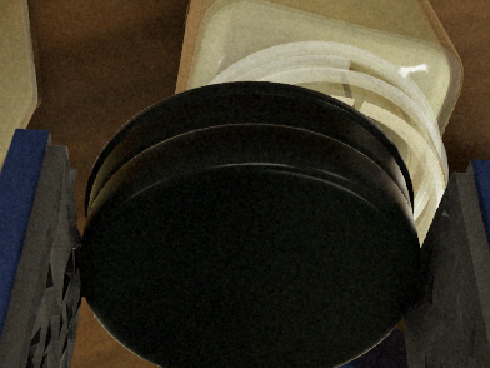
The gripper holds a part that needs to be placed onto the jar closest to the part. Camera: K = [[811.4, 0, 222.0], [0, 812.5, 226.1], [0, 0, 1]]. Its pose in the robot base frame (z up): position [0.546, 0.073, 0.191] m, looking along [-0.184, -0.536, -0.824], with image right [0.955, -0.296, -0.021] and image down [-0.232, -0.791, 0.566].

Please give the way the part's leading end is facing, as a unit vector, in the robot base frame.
[0.04, 0.17, -0.98]
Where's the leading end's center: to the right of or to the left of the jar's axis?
Left
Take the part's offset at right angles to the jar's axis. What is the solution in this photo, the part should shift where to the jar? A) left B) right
B
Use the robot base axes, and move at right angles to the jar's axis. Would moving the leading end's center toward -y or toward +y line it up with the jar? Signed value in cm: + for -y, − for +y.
+0.53
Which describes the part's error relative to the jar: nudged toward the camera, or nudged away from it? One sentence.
It's nudged toward the camera.
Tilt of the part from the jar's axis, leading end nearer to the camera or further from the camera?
Nearer
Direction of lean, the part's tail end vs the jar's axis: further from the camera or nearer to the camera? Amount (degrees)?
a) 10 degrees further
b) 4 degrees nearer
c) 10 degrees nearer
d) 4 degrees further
a
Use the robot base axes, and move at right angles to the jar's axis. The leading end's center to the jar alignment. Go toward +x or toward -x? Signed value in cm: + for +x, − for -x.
+0.75
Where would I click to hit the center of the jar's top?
(313, 215)
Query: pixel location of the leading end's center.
(248, 214)
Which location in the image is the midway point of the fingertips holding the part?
(251, 227)
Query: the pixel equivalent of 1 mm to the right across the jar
7.5
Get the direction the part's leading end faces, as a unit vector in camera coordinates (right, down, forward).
[0.01, -0.70, 0.71]
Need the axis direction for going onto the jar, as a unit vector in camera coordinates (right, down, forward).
[0.02, -0.57, 0.82]
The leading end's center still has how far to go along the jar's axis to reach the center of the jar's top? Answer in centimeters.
0.43 cm
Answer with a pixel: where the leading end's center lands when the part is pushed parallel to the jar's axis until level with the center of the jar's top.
(248, 196)
